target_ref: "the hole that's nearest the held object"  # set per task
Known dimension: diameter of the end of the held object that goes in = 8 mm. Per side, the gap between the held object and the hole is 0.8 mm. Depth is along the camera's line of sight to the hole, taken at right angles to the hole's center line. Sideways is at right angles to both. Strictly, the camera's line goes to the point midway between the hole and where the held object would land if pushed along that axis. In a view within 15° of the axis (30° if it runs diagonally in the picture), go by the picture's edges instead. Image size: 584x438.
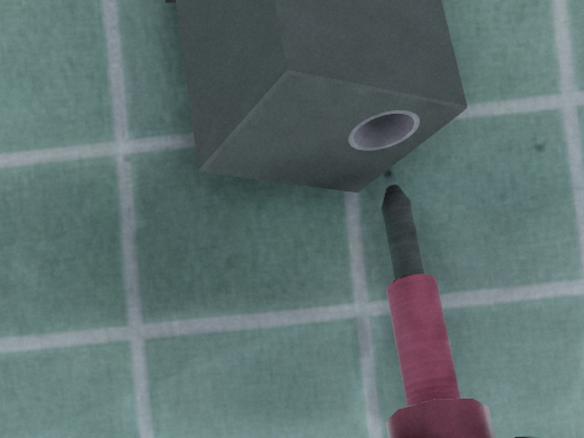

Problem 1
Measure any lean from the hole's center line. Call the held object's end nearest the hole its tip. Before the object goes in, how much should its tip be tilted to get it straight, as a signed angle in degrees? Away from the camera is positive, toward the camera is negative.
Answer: -6°
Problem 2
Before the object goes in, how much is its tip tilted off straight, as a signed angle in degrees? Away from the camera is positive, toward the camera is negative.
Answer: +6°
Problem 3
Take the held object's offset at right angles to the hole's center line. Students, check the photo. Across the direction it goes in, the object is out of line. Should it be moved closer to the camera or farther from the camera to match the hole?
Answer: Closer
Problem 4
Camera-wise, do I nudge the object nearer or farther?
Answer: nearer
